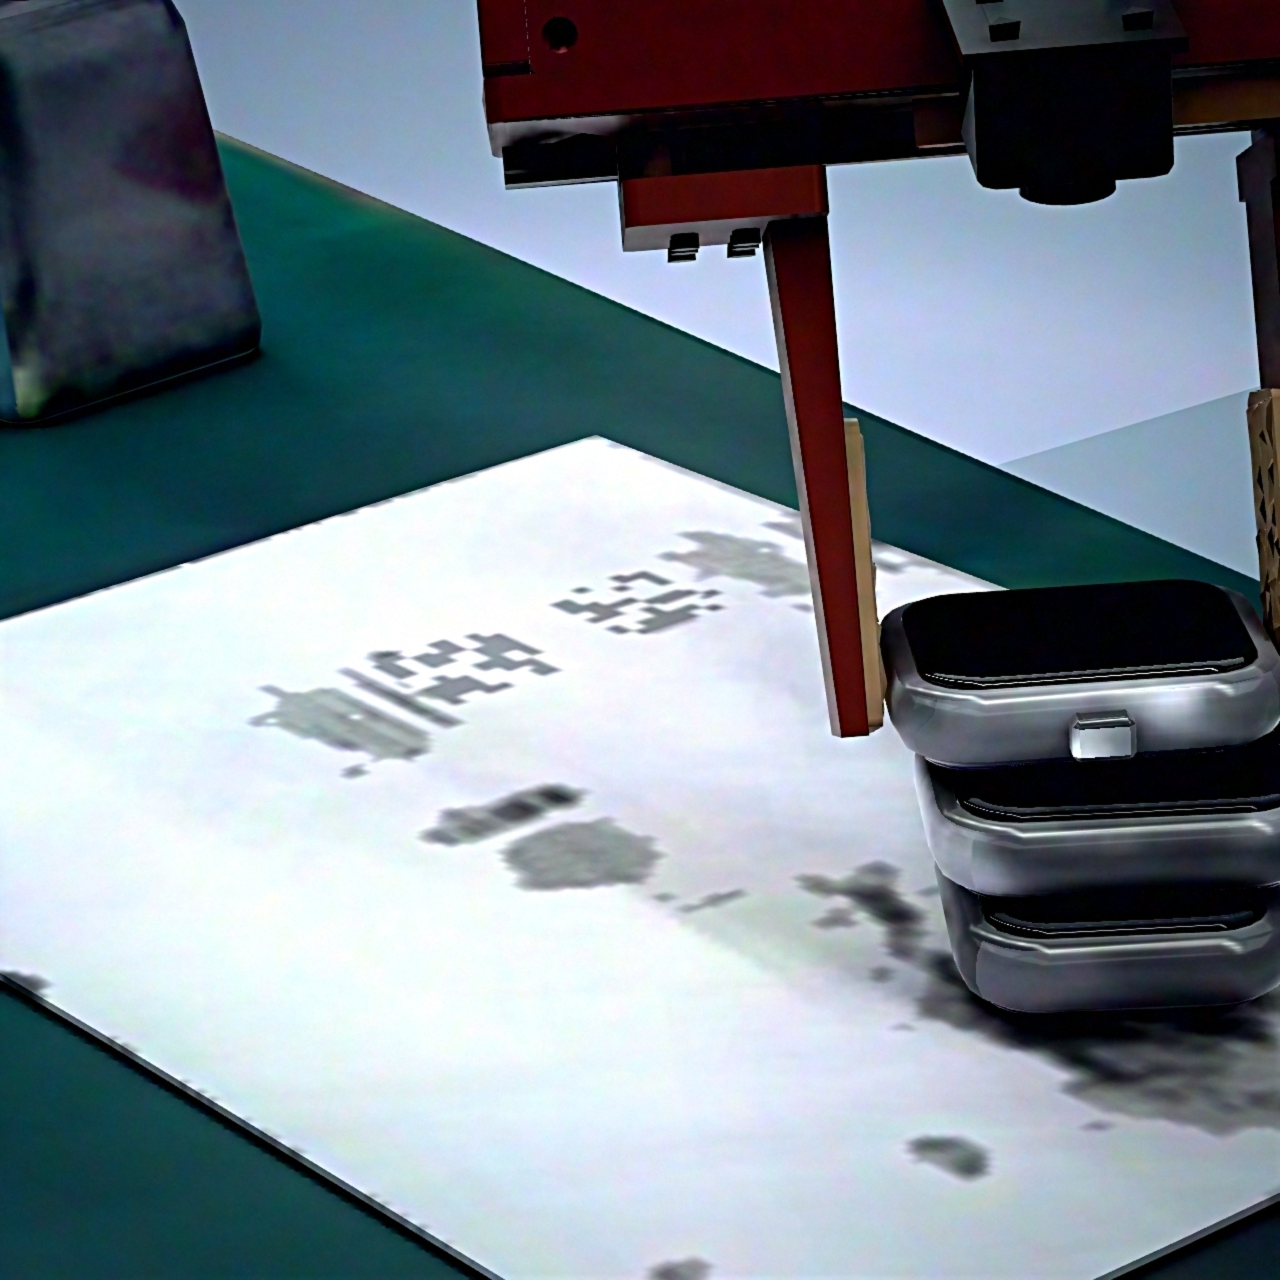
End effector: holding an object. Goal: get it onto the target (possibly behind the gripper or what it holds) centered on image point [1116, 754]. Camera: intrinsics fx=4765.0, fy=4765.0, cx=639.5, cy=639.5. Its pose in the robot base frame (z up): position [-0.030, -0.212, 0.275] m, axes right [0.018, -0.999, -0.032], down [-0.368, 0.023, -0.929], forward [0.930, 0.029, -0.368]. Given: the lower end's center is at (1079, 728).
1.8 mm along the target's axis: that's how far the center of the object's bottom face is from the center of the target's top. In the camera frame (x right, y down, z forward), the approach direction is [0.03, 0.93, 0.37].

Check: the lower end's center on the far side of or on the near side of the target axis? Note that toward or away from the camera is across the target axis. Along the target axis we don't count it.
Far side
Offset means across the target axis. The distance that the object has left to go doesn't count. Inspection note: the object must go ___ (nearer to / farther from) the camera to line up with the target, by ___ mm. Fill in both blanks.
Nearer to, 4.2 mm
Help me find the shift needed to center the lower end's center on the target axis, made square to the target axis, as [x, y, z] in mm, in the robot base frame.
[-4.6, -4.5, 0.0]
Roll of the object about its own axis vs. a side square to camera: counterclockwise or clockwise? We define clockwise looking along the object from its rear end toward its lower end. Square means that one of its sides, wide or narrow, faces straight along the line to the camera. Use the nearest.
Counterclockwise
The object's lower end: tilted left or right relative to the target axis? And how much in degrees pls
1° right
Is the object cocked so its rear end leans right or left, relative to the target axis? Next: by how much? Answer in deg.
1° left
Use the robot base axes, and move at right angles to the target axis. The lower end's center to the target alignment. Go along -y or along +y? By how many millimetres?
4.5 mm -y
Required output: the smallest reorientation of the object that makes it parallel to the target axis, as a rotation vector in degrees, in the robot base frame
[1, -2, 0]
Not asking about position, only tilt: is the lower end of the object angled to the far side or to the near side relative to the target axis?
Near side
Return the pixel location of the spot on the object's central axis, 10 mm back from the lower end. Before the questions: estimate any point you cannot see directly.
(1077, 656)
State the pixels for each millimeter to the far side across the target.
3.0
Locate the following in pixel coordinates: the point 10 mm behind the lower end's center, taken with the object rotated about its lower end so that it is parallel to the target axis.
(1079, 657)
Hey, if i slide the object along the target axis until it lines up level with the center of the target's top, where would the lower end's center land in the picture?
(1079, 741)
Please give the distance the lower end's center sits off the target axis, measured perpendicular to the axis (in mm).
6.4
